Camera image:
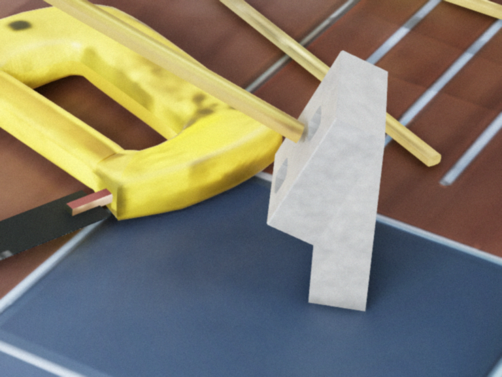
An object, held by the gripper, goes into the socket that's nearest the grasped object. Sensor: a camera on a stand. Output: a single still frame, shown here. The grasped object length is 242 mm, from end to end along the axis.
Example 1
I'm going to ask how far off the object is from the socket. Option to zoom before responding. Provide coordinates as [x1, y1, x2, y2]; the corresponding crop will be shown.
[160, 50, 330, 220]
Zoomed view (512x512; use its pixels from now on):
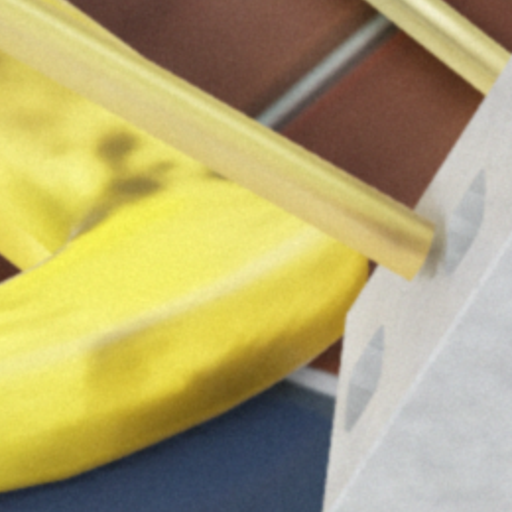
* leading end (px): (422, 252)
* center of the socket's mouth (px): (465, 222)
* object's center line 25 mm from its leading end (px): (242, 150)
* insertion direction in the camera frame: [0.89, 0.40, 0.21]
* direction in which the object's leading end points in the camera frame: [0.87, 0.48, 0.13]
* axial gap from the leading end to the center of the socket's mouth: 2.1 mm
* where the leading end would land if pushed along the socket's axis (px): (438, 259)
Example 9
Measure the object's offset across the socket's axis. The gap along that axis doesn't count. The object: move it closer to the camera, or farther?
Closer
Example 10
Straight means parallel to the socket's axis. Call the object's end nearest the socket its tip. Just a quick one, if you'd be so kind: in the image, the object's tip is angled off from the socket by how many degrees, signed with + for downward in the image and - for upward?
+5°
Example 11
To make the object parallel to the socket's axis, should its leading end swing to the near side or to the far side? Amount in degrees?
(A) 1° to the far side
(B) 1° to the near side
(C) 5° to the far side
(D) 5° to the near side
C
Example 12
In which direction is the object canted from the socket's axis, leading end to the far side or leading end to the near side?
near side
